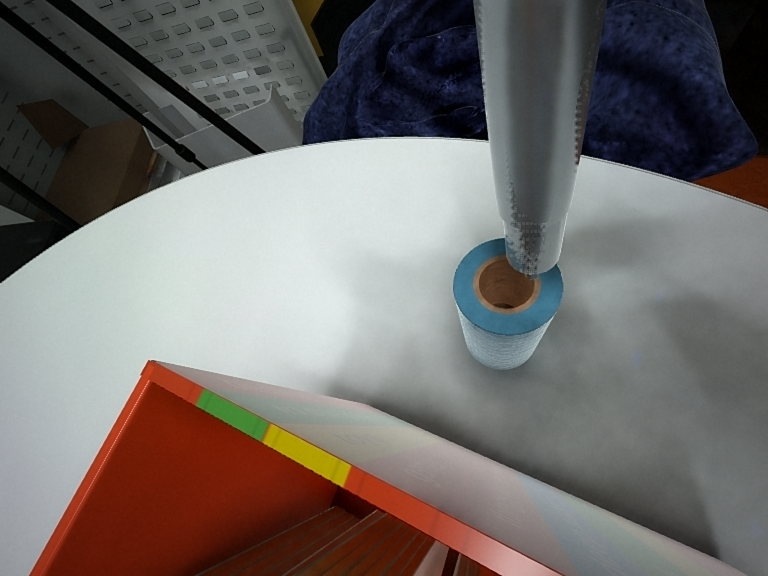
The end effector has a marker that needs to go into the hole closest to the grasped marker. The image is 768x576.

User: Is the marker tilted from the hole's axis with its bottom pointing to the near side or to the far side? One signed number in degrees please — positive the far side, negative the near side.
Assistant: -1

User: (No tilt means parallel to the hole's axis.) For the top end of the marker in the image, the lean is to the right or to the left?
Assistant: left
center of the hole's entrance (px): (506, 283)
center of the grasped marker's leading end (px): (531, 276)
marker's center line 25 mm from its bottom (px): (533, 206)
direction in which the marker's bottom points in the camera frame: [0.34, 0.40, 0.85]
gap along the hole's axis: 5.7 mm
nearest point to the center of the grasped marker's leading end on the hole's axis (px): (507, 273)
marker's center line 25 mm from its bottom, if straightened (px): (549, 210)
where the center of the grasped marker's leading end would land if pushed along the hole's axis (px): (528, 286)
